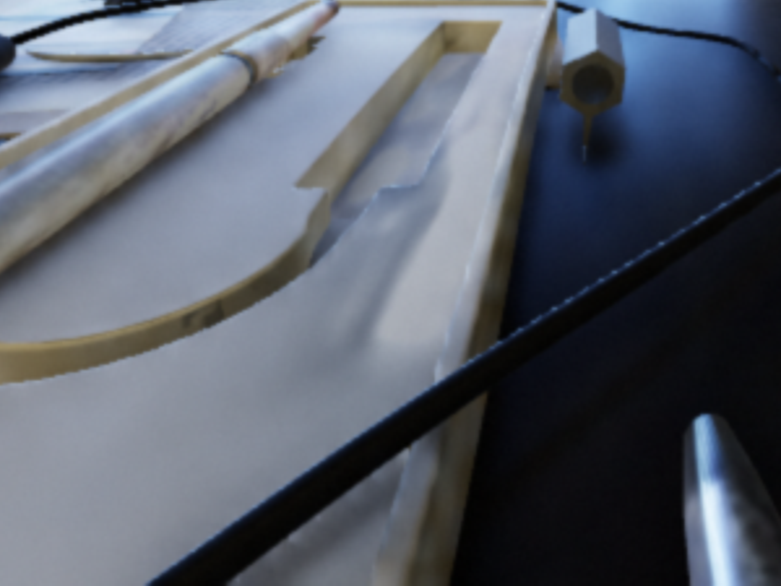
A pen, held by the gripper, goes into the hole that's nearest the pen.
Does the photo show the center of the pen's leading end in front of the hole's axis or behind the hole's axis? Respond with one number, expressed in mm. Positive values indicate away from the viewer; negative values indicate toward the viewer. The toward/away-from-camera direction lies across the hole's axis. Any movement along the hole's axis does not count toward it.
-2

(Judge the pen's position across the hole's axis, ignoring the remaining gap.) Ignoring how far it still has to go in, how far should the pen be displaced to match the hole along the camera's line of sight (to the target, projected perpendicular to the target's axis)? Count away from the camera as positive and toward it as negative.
+2 mm

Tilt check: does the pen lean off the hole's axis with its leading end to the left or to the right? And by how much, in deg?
left, 3°

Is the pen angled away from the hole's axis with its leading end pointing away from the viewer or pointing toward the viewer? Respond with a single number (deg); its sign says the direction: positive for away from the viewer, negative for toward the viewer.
2

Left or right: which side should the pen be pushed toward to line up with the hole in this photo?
left

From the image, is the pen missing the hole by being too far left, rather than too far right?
No

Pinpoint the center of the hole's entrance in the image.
(592, 84)

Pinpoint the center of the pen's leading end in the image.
(706, 435)

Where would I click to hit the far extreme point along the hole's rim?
(595, 104)

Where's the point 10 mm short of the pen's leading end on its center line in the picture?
(740, 559)

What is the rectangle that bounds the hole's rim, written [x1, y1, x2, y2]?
[571, 64, 613, 104]

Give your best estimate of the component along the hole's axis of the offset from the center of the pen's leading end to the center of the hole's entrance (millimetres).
95 mm

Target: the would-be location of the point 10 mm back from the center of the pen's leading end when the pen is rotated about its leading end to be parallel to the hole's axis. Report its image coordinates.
(733, 566)

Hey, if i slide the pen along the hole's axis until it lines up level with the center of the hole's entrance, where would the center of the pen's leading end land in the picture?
(630, 71)
